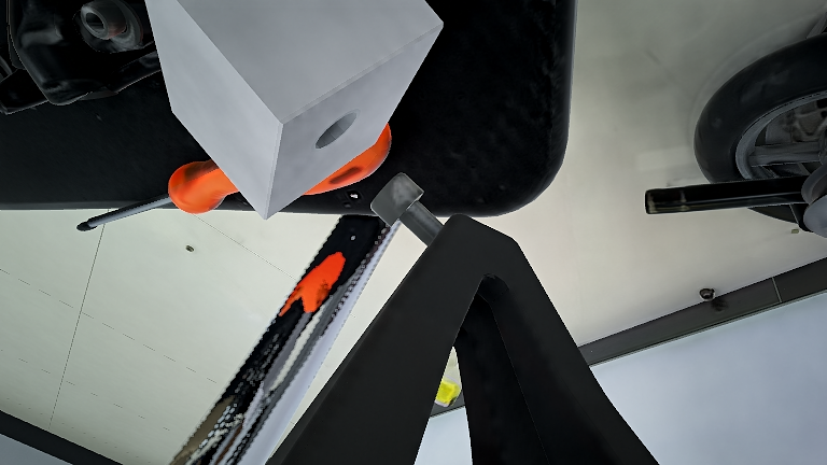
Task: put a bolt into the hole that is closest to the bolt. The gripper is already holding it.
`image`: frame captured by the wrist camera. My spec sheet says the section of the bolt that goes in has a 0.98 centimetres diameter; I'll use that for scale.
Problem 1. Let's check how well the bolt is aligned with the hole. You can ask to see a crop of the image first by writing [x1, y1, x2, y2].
[280, 40, 490, 250]
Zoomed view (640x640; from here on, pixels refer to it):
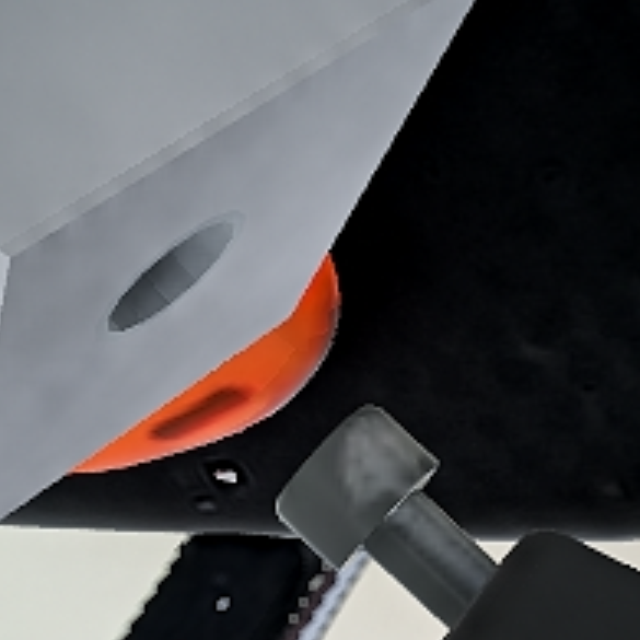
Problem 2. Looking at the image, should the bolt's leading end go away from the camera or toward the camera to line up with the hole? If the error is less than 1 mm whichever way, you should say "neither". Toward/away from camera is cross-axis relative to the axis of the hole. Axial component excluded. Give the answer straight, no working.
toward
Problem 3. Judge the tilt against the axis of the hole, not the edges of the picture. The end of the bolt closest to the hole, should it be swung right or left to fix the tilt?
It should be swung right.
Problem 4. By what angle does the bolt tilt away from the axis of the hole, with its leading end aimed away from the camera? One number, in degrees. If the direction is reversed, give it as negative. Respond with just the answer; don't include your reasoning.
1
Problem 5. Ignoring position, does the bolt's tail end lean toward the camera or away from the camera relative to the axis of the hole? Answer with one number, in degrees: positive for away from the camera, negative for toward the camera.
-1
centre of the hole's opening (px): (171, 277)
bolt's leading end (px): (321, 455)
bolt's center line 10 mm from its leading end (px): (434, 559)
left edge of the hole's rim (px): (108, 330)
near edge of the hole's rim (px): (156, 260)
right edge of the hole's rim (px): (233, 224)
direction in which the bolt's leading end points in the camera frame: [-0.73, -0.68, 0.01]
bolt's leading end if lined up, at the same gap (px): (318, 451)
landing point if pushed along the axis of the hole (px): (178, 286)
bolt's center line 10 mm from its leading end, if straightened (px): (420, 572)
